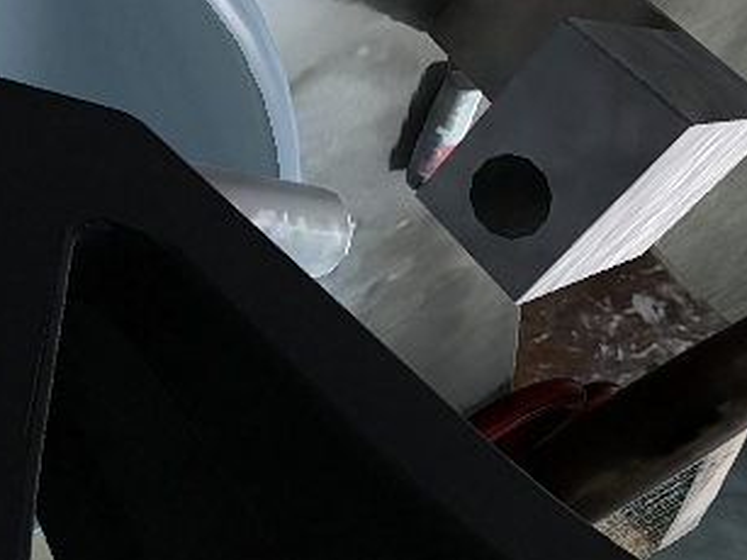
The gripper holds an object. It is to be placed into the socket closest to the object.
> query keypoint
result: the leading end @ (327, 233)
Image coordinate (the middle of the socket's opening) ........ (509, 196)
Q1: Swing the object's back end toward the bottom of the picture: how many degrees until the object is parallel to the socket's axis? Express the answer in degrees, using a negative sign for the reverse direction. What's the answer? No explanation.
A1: +13.5
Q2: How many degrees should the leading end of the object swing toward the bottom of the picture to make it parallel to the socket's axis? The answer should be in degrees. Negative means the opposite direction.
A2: -13.5
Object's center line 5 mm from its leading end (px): (283, 227)
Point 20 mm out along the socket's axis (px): (416, 215)
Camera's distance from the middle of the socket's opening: 10.7 cm
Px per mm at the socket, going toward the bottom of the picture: 9.2
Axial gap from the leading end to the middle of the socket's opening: 34.4 mm
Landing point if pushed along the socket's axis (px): (508, 196)
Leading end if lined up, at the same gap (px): (327, 233)
